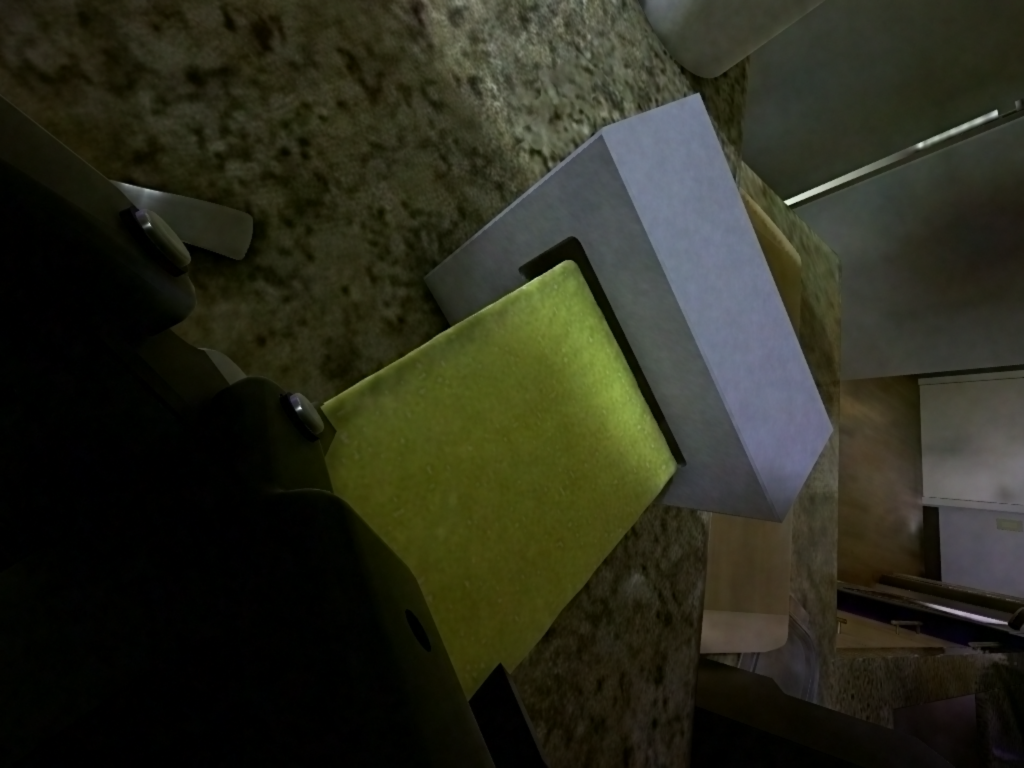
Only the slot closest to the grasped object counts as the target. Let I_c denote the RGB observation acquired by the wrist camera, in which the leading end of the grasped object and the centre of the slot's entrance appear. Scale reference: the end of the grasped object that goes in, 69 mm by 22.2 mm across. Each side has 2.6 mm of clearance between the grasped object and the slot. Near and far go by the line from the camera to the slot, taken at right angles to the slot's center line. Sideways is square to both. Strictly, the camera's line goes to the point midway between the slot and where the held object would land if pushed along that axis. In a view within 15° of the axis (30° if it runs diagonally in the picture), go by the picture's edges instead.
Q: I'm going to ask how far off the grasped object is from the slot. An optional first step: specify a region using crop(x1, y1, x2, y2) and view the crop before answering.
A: crop(400, 0, 990, 590)
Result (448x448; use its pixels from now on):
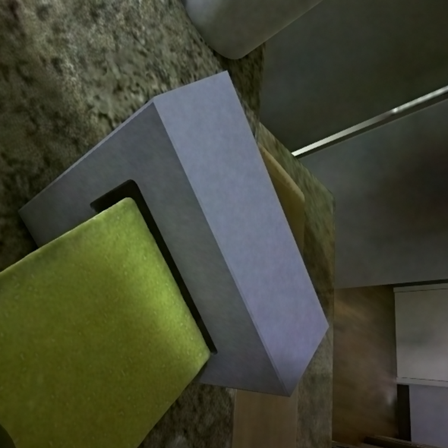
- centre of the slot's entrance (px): x=152, y=277
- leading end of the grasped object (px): x=156, y=282
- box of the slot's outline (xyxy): [88, 176, 220, 355]
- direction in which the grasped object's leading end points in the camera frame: [0.69, -0.52, 0.51]
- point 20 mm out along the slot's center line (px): x=120, y=304
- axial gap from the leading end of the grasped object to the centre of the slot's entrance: 0.3 mm
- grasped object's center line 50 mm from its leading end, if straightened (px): x=64, y=360
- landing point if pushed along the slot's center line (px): x=156, y=281
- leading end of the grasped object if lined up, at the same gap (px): x=152, y=277
